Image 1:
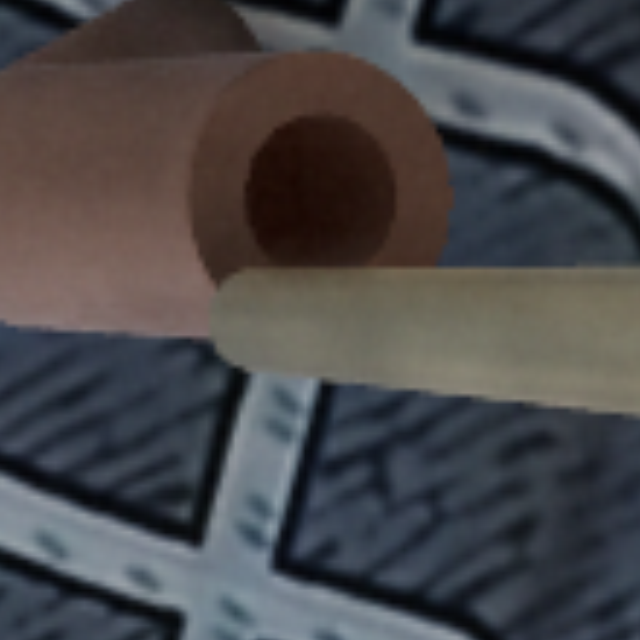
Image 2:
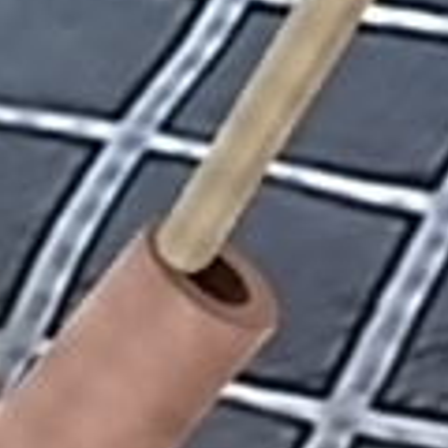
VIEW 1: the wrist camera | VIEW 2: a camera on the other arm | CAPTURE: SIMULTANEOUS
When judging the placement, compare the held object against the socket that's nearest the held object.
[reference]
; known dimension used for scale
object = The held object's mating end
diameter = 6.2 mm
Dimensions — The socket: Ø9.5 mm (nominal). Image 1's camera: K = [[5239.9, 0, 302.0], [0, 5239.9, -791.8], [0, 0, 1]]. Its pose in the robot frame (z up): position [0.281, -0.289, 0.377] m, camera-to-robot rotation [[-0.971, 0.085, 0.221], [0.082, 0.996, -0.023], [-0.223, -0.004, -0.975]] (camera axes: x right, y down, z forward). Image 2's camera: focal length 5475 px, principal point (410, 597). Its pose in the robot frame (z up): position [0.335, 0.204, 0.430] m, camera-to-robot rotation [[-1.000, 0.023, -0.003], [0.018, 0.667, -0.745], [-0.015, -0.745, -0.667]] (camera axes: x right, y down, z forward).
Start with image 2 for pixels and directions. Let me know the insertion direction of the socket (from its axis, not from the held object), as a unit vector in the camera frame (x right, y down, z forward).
[-0.58, 0.68, 0.44]

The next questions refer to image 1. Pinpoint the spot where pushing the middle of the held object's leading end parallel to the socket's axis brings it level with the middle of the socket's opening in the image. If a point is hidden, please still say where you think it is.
(232, 318)

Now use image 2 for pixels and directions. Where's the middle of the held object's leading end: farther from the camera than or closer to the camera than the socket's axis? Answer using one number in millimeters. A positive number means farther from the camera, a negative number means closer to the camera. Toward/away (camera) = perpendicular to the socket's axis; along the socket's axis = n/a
-8.0

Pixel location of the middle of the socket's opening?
(211, 273)

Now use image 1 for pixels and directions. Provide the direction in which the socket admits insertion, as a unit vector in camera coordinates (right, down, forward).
[-0.40, 0.17, 0.90]

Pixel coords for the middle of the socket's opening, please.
(321, 197)

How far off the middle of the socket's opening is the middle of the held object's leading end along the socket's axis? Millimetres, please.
2.8 mm

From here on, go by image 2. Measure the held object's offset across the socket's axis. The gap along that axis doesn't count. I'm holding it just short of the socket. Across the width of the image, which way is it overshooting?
To the left.

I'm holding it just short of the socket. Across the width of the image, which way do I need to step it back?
To the right.

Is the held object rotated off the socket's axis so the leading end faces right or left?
right

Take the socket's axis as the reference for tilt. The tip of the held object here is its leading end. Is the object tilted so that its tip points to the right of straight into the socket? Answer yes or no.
yes

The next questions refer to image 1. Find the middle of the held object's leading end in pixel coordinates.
(251, 319)

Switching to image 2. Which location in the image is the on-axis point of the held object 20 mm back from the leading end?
(272, 103)

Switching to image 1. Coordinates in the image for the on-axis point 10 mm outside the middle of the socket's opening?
(392, 197)

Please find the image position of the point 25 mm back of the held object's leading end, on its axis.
(384, 326)

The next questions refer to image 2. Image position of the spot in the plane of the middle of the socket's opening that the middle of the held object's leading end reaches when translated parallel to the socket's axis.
(162, 277)

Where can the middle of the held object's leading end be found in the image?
(178, 257)

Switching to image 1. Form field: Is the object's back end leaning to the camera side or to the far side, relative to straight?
The back end leans 7° to the camera side.

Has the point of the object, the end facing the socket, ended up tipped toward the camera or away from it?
Away from it
